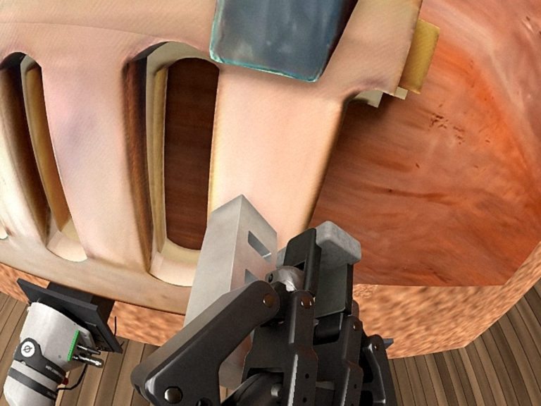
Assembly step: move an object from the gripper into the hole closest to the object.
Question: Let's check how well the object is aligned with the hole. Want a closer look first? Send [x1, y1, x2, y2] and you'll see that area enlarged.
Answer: [190, 180, 370, 360]
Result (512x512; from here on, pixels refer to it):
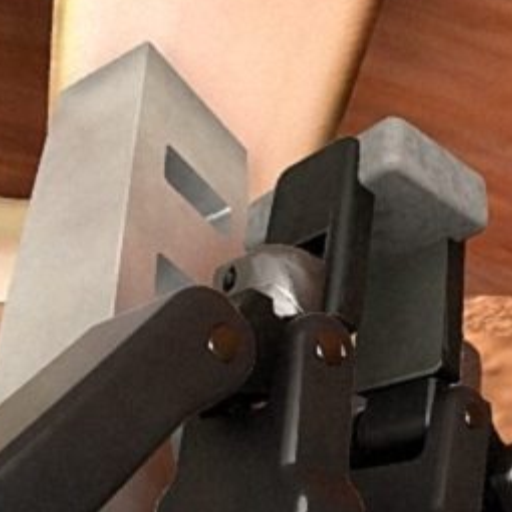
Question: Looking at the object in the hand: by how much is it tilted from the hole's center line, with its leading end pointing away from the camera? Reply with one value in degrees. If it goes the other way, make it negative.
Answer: 20.5
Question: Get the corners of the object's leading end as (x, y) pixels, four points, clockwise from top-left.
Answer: (244, 204), (338, 256), (334, 302), (237, 251)
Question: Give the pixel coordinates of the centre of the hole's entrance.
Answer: (196, 306)
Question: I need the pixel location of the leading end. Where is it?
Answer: (290, 254)
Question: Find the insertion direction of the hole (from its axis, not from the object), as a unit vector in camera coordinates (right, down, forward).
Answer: [-0.83, 0.46, 0.32]
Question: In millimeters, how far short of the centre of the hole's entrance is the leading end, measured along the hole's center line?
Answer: 25.8 mm
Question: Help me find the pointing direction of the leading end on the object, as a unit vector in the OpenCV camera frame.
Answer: [-0.61, 0.50, 0.61]
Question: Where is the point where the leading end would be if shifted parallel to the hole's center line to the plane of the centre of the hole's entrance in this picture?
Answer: (191, 296)
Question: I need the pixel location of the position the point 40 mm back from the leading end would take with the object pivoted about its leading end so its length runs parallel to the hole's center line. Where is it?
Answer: (464, 175)
